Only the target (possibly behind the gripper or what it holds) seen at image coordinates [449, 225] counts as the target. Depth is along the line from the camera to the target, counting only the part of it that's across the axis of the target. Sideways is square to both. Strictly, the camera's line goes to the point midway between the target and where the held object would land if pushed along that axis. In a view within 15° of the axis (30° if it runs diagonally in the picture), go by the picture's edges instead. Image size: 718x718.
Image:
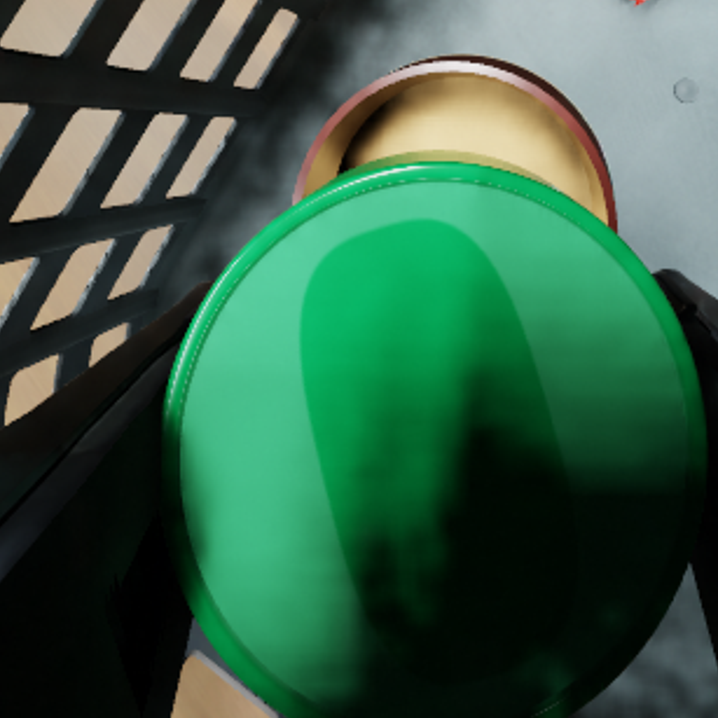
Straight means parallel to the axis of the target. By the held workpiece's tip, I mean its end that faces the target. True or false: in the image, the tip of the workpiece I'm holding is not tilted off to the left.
False
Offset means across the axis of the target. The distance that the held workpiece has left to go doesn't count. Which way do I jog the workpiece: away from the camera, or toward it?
toward
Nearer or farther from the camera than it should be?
farther
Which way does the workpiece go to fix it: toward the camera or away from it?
Toward the camera, 18.4 mm.
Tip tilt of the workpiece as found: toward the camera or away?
As found, the tip is tilted 3.3° away from the camera.
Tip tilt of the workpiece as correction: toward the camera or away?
As correction, the tip should be tilted 3.3° toward the camera.
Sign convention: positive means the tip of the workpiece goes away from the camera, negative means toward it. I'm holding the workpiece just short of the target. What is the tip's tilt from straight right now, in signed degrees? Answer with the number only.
3.3
